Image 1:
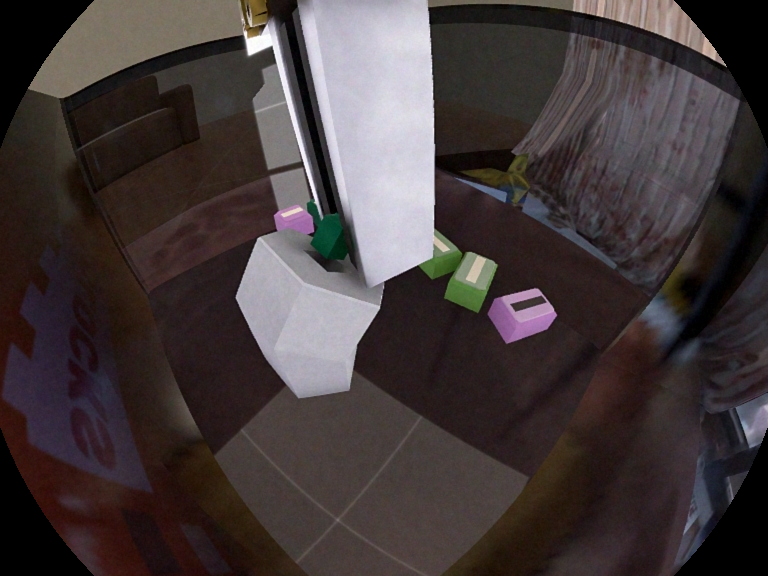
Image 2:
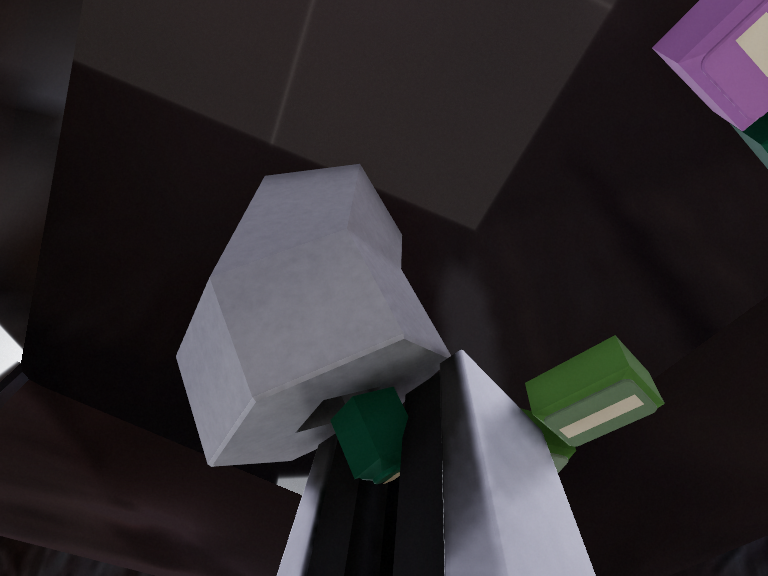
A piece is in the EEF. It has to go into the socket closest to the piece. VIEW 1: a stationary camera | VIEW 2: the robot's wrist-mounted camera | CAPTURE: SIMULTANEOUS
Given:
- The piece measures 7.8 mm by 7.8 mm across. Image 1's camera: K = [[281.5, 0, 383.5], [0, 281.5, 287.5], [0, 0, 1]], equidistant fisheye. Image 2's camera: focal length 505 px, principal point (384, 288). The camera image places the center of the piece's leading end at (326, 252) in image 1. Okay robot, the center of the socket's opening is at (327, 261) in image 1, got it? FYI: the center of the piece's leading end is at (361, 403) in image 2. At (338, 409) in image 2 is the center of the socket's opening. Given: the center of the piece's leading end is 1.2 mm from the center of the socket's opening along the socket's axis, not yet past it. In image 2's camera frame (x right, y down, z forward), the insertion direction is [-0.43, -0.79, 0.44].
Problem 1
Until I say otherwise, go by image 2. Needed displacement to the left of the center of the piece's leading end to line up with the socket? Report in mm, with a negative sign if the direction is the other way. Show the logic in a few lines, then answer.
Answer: Leading end at (361, 403), socket at (338, 409)
Gap along the axis ≈ 1.2 mm
Pushed straight in, it lands at (358, 396)
Its miss has a component of 23.9 px to the right
Scale that way ≈ 6.49 px/mm
Offset = 23.9 / 6.49 = 3.7 mm
=> 3.7
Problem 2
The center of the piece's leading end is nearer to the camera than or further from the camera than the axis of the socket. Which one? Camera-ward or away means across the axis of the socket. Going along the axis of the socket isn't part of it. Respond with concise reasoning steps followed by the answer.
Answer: Image 2: leading end at (361, 403), socket at (338, 409)
Image 1: leading end at (326, 252), socket at (327, 261)
Let g be the gap along the axis, d the offset away from image 2's camera, and s the offset to the right in image 2
s ≈ 3.7 mm
In image 2 it looks 0.7 mm out along the axis: 0.96 g + 0.28 d - 0.01 s = 0.7
In image 1 it looks -1.5 mm across the axis (right is positive): 1.0 d + 0.01 s = -1.5
Solving: g = 1.2 mm, d = -1.5 mm
=> nearer
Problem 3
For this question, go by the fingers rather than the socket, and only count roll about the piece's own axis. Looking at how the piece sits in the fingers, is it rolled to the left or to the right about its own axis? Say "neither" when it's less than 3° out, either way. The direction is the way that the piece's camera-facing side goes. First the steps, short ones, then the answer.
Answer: Across its leading end, its midline runs from (341, 408) to (381, 398)
Square in the fingers, that would run from (346, 403) to (376, 402)
So it's rolled about 21° to the left
=> left
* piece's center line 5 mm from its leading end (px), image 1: (334, 237)
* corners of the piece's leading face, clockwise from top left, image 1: (309, 244), (327, 246), (343, 260), (326, 258)
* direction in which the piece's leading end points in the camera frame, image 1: [-0.50, 0.81, 0.30]
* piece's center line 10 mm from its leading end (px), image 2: (389, 464)
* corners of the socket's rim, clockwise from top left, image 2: (323, 400), (382, 386), (351, 417), (294, 433)
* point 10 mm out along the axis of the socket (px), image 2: (364, 469)
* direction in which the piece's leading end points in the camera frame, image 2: [-0.42, -0.79, 0.44]
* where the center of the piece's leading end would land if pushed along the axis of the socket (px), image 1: (325, 255)
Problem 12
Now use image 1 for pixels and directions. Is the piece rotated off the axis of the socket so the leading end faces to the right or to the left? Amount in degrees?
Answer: 0°
